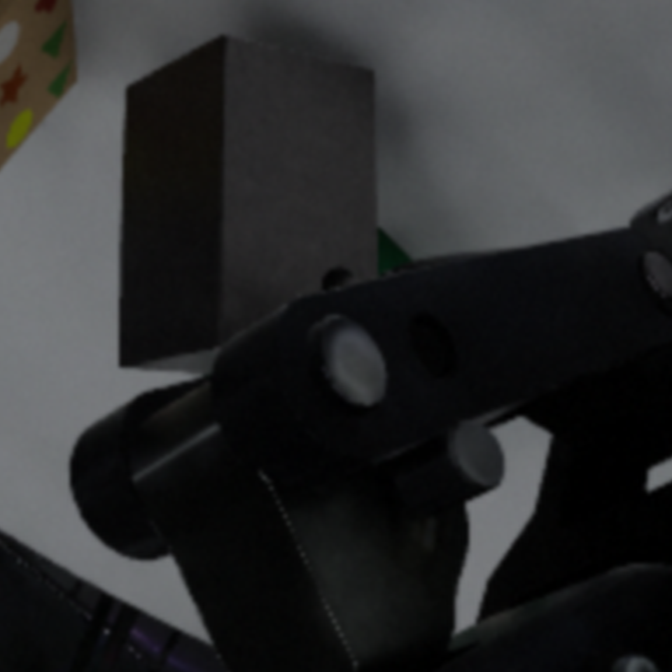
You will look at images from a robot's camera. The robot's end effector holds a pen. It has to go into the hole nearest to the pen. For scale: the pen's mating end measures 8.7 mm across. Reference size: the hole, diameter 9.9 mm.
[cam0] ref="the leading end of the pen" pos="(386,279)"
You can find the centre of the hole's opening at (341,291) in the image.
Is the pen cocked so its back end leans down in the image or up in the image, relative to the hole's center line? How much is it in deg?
Can't tell exactly from this view: somewhere between 6° up and 27° down. I'd look again from closer, or from another side.
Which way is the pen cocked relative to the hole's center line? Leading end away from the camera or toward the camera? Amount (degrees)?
Hard to tell from this view: probably between 8° toward and 26° away. I'd look again from closer, or from another side.
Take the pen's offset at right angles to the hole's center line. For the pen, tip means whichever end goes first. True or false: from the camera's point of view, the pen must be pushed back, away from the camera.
False
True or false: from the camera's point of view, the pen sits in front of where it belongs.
False
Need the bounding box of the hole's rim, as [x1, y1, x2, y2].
[321, 267, 360, 314]
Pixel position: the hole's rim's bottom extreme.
(347,314)
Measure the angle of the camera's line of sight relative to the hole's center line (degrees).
37°
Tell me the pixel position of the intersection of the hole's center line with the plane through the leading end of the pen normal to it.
(378,282)
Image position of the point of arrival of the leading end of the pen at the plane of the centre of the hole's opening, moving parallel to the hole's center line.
(348,288)
